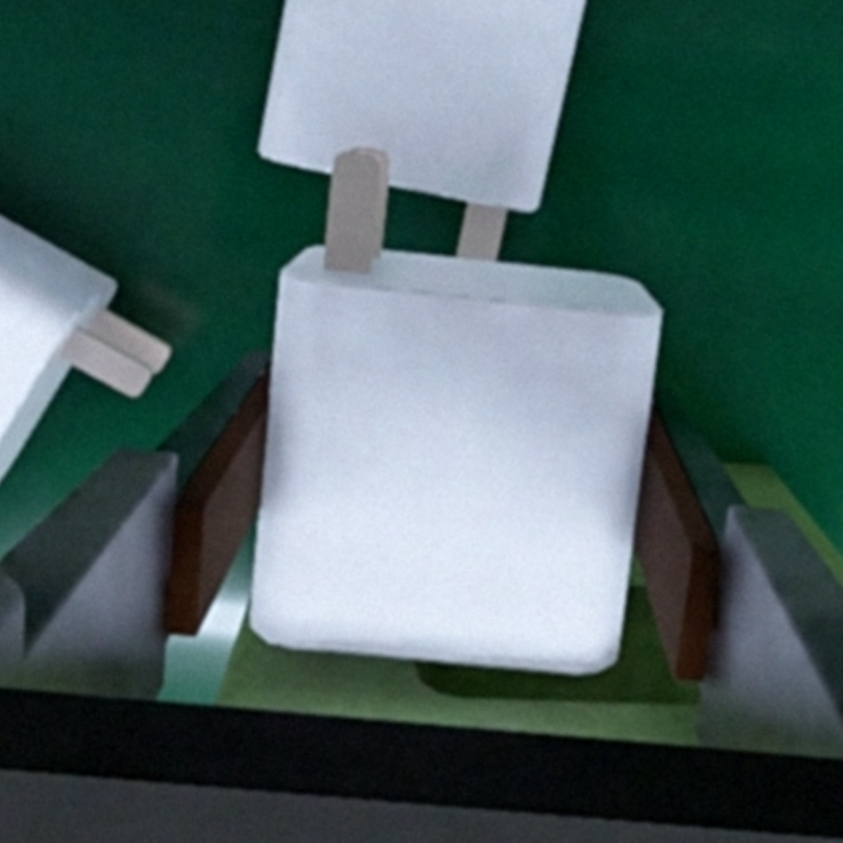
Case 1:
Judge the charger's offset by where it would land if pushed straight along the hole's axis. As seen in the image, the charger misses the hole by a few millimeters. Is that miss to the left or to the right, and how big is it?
To the left, 22.7 mm
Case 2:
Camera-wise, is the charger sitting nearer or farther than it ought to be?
nearer
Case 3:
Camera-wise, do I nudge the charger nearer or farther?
farther
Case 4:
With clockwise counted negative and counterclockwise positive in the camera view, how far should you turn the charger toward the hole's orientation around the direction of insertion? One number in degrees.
+3.1°
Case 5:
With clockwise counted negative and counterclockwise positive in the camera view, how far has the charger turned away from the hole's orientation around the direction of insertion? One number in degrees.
-3.1°
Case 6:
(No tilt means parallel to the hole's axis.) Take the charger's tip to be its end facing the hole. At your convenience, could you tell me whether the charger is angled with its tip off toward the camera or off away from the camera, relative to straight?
Toward
